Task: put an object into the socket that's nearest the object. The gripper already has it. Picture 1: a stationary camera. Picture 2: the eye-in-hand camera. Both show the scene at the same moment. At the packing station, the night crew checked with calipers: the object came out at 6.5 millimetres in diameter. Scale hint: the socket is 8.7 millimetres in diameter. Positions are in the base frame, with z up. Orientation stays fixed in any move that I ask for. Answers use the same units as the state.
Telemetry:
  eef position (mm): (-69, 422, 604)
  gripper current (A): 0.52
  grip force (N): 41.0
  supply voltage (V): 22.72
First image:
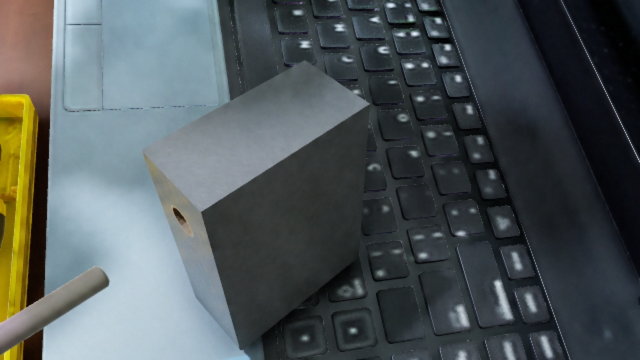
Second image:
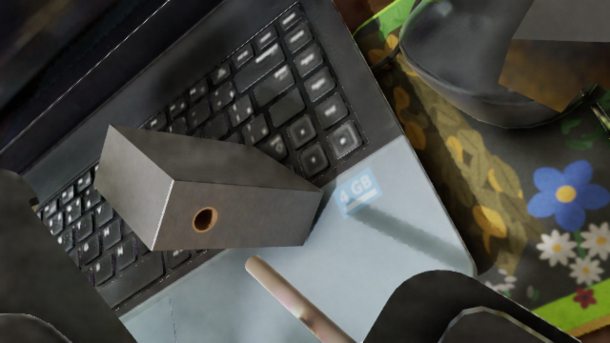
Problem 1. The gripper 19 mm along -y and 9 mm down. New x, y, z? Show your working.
Now at (-69, 422, 604)
Move by (0, -19, -9)
x: -69 + 0 = -69
y: 422 - 19 = 403
z: 604 - 9 = 595
Answer: (-69, 403, 595)
